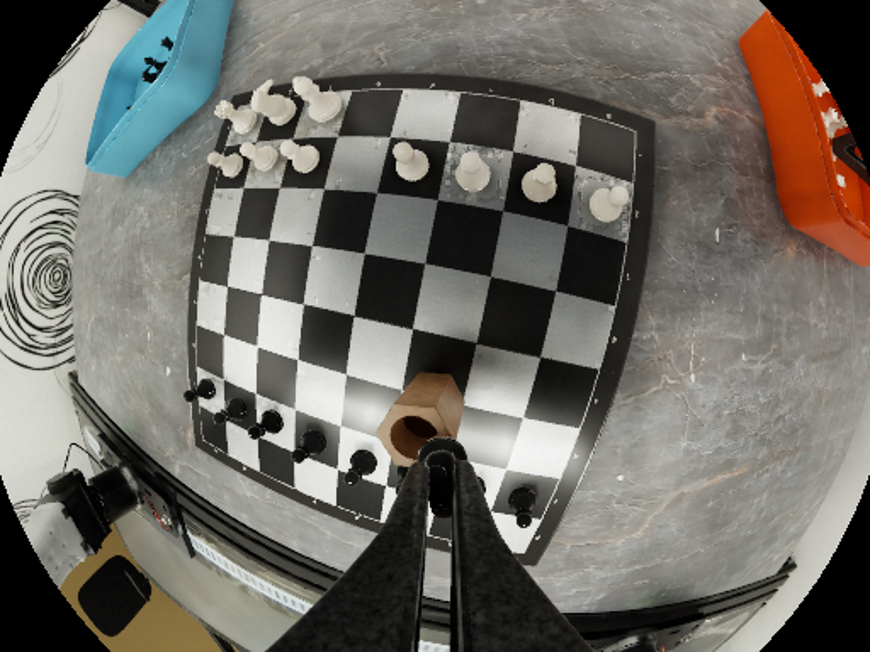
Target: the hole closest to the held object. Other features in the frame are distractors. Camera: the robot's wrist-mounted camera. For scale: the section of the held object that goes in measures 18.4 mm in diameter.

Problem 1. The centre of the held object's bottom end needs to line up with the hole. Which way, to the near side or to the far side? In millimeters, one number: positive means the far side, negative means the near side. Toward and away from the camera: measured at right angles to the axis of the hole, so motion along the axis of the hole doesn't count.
-1.6
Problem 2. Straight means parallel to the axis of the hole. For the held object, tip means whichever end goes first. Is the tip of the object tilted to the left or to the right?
The tip is tilted to the left.
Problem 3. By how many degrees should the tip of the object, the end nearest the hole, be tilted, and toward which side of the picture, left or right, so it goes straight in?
7° to the right
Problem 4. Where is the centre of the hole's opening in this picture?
[414, 438]
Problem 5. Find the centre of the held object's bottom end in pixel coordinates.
[442, 455]
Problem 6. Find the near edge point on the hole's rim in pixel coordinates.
[421, 417]
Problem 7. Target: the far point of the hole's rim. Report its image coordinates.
[406, 457]
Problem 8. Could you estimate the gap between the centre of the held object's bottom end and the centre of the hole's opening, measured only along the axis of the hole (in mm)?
1.5 mm
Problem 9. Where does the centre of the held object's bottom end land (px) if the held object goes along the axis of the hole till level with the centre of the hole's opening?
[443, 453]
